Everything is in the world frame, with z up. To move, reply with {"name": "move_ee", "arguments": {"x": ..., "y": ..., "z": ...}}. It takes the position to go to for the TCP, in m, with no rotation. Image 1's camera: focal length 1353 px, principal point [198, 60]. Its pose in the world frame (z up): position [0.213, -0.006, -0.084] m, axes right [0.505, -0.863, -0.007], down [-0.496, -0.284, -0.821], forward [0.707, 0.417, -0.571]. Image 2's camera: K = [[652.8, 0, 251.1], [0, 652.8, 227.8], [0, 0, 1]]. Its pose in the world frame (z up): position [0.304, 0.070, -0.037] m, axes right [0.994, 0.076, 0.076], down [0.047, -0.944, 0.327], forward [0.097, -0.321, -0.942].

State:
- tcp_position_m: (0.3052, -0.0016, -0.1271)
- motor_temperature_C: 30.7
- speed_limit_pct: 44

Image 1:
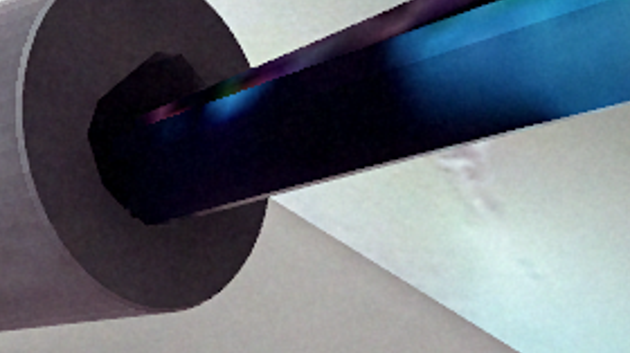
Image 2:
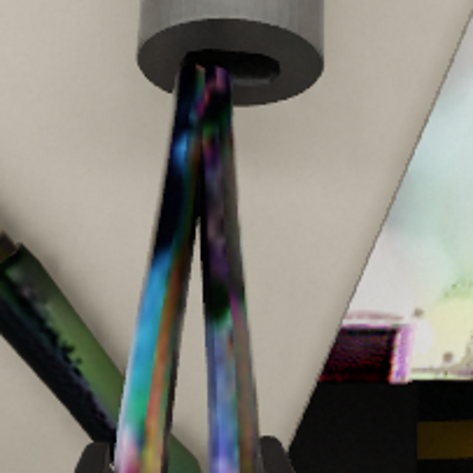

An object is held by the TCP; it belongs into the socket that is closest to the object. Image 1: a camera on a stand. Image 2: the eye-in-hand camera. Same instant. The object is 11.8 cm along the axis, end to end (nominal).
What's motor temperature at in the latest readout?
30.7 C
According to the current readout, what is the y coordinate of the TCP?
-0.0016 m
